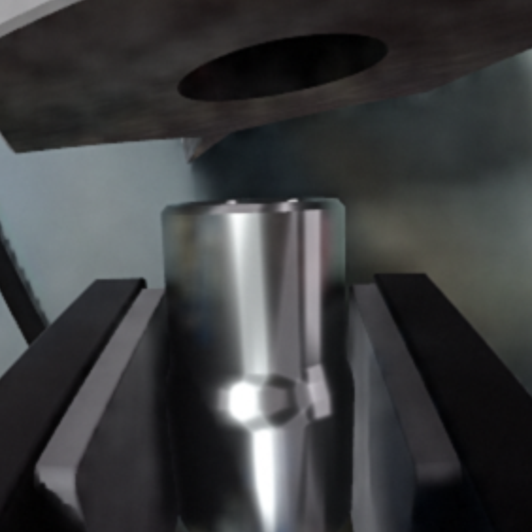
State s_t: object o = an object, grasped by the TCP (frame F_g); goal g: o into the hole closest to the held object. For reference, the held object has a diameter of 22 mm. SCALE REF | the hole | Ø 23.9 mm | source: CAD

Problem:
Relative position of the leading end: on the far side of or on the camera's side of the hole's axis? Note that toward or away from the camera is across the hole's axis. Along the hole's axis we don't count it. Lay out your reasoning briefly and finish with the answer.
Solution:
Leading end at (252, 200), hole at (283, 71)
Gap along the axis ≈ 14.0 mm
Pushed straight in, it lands at (227, 77)
Its miss has a component of 4.6 px towards the camera
Scale that way ≈ 2.26 px/mm
Offset = 4.6 / 2.26 = 2.0 mm
Answer: Camera's side
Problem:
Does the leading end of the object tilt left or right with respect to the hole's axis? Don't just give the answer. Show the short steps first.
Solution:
Leading end at (252, 200)
30 mm back along its center line: (262, 454)
If it were straight, that would be at (305, 456)
The difference has a component of 42.5 px left
At about 8.34 px/mm, that's 42.5 / 8.34 = 5.1 mm
Its rear end leans asin(5.1 / 30) = 10° that way, so its leading end points right
Answer: Right
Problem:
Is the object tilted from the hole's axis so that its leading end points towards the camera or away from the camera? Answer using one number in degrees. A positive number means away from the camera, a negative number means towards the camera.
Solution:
-4
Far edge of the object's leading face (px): (256, 198)
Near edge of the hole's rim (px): (282, 38)
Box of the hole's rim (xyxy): [177, 33, 388, 101]
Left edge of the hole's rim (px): (179, 93)
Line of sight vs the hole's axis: 75°
